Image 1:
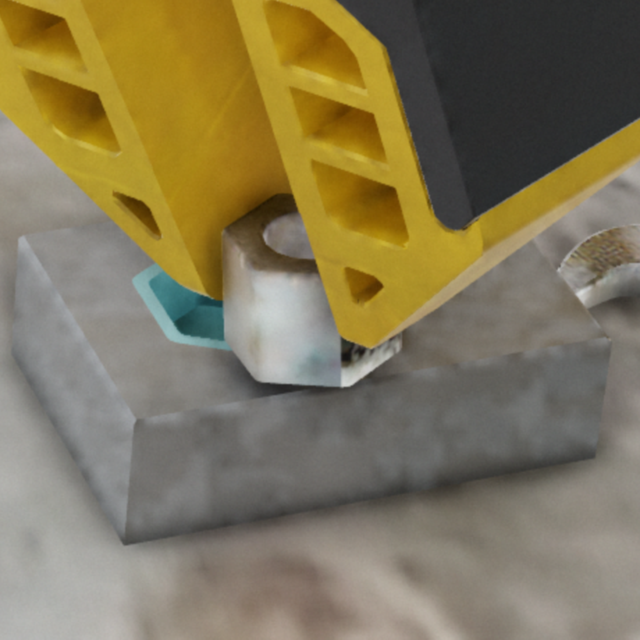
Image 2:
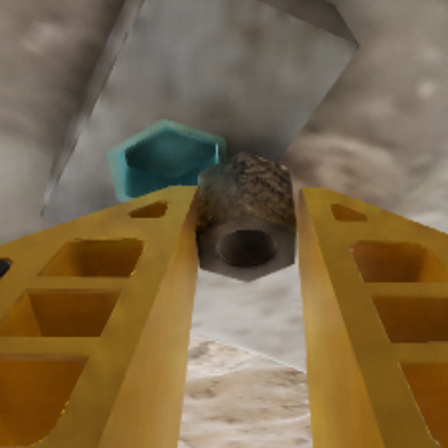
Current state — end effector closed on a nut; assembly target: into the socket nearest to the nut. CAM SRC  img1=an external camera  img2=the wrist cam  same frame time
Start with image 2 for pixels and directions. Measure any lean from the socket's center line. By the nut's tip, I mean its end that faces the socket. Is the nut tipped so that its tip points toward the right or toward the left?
Its tip points toward the right.

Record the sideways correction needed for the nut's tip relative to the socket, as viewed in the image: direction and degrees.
Left, 6°

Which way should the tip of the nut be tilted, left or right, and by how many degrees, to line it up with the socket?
Left, 6 degrees

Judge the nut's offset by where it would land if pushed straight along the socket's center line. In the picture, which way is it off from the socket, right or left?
right

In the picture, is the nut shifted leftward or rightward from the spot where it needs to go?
It's shifted rightward.

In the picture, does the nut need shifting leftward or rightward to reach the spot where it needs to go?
It needs shifting leftward.

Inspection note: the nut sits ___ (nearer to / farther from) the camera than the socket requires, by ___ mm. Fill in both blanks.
Farther from, 5 mm

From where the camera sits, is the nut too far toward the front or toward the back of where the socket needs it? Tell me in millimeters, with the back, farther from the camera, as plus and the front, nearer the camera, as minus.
+5 mm

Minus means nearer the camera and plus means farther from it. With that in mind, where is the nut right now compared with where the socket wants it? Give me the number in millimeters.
+5 mm
